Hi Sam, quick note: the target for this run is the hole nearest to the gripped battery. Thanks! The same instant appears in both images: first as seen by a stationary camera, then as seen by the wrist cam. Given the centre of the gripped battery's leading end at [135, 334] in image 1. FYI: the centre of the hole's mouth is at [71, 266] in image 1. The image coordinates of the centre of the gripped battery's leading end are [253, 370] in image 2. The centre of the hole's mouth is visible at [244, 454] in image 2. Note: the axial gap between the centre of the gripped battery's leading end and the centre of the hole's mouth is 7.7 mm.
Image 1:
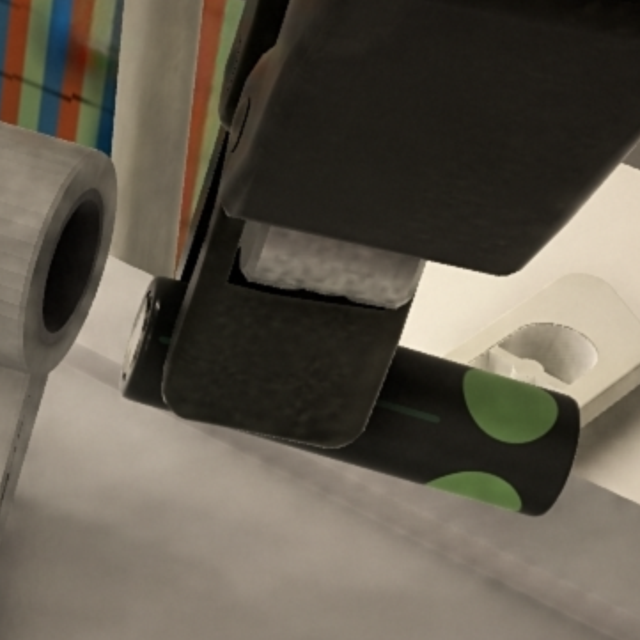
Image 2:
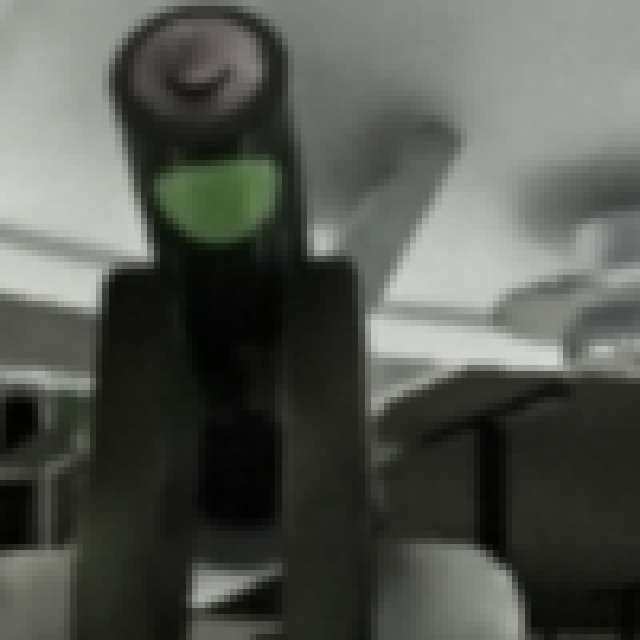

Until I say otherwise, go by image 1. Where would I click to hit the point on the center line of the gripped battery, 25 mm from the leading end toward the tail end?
[350, 397]
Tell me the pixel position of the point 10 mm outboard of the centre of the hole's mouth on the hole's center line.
[156, 292]
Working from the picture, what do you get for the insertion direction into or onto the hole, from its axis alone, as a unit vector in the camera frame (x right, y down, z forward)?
[-0.91, -0.30, 0.29]
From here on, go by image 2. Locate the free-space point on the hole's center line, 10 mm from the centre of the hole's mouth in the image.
[266, 434]
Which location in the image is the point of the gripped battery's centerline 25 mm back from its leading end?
[229, 239]
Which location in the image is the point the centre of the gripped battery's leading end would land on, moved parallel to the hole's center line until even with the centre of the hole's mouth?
[236, 388]
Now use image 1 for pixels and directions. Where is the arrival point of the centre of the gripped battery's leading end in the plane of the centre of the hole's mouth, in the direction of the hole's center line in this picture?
[71, 314]
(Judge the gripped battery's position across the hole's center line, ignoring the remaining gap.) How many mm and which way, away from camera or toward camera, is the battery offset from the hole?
5.3 mm away from the camera.
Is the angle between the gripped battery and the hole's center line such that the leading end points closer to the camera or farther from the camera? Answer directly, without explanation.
Closer
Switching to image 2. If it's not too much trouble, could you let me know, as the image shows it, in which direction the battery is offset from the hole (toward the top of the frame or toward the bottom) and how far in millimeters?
Toward the top of the frame, 7.3 mm
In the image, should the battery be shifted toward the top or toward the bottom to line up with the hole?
Toward the bottom
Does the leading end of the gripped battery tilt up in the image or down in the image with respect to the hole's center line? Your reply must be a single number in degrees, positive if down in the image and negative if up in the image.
14
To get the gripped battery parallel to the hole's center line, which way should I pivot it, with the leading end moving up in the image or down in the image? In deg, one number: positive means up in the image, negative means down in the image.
14
